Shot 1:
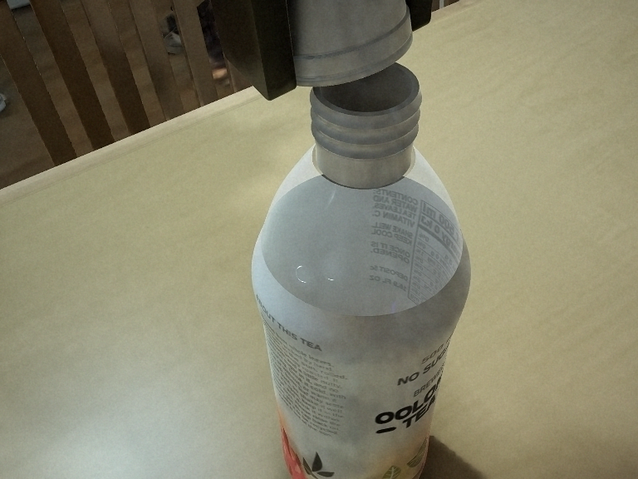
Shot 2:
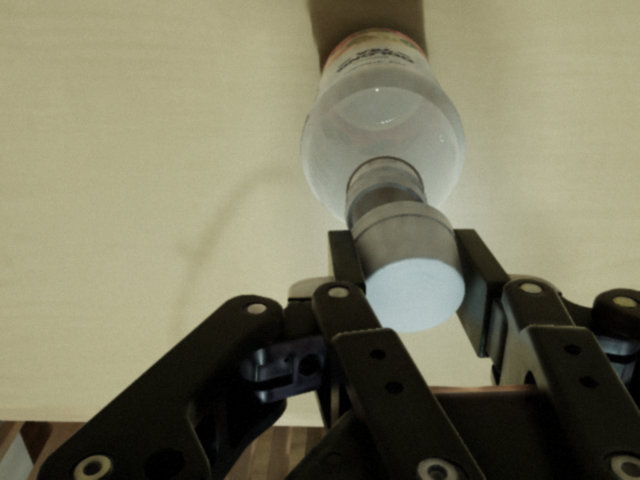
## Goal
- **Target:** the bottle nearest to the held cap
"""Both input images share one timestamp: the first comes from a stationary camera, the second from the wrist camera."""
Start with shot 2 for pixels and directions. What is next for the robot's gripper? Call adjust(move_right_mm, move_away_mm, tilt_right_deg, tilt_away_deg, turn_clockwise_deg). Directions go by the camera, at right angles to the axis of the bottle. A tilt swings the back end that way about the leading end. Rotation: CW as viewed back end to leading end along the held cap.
adjust(-3.1, -5.1, -4, -12, 0)
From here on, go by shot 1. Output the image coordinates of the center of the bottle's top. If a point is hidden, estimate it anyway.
[365, 84]
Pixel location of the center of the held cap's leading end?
[340, 52]
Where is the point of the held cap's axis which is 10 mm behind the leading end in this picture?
[331, 8]
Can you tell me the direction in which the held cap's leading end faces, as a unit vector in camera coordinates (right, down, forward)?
[0.22, 0.74, 0.63]
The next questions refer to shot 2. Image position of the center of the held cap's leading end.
[399, 244]
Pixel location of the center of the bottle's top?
[387, 219]
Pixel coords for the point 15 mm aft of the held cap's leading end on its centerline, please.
[407, 277]
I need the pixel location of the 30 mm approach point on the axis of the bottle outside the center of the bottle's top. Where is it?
[390, 268]
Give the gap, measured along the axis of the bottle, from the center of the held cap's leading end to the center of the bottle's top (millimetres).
7.7
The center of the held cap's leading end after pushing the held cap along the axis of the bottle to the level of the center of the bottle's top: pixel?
[398, 232]
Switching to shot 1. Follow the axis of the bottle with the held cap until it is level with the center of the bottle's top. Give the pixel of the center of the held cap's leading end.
[341, 81]
